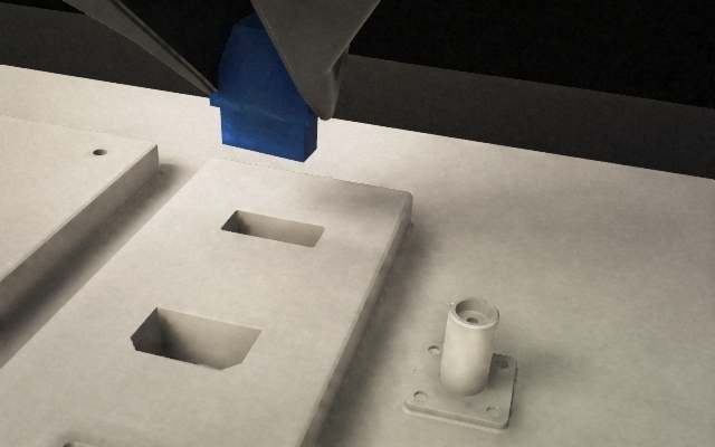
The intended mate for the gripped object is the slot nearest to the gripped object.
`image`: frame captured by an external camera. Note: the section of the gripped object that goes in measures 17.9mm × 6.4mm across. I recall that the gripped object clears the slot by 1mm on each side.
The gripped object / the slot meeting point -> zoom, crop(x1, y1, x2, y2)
crop(150, 0, 440, 290)
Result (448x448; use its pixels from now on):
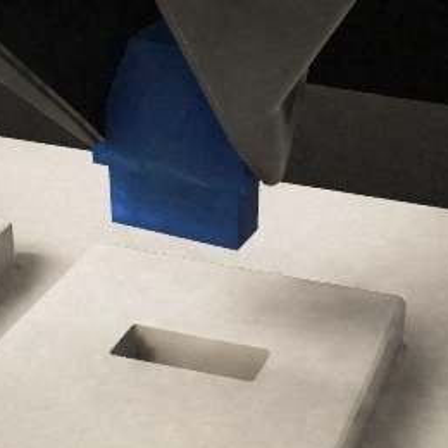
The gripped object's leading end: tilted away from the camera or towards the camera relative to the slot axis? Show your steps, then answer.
If it were straight, the gripped object would be seen about 63° from end-on
It's seen about 61° from end-on
Its top leans 63 - 61 = 2° towards the camera, so its leading end points away from the camera
Answer: away
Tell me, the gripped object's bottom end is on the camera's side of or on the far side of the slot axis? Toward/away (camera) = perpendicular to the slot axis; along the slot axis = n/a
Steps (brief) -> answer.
Leading end at (184, 225), slot at (191, 351)
Gap along the axis ≈ 18.1 mm
Pushed straight in, it lands at (186, 344)
Its miss has a component of 6.2 px away from the camera
Scale that way ≈ 3.93 px/mm
Offset = 6.2 / 3.93 = 1.6 mm
Answer: far side
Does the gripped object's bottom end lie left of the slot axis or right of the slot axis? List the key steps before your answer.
Leading end at (184, 225), slot at (191, 351)
Gap along the axis ≈ 18.1 mm
Pushed straight in, it lands at (186, 344)
Its miss has a component of 4.8 px left
Scale that way ≈ 7.4 px/mm
Offset = 4.8 / 7.4 = 0.6 mm
Answer: left
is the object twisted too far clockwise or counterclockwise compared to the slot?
clockwise
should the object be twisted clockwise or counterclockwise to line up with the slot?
counterclockwise
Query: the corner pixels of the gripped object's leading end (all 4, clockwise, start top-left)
(111, 221), (134, 201), (257, 229), (238, 251)
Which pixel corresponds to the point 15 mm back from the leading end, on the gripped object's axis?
(183, 116)
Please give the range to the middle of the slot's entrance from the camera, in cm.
16.4 cm
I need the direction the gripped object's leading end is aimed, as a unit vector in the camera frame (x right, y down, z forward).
[-0.05, 0.83, 0.56]
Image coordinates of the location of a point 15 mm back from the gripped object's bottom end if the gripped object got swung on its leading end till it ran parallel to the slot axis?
(183, 114)
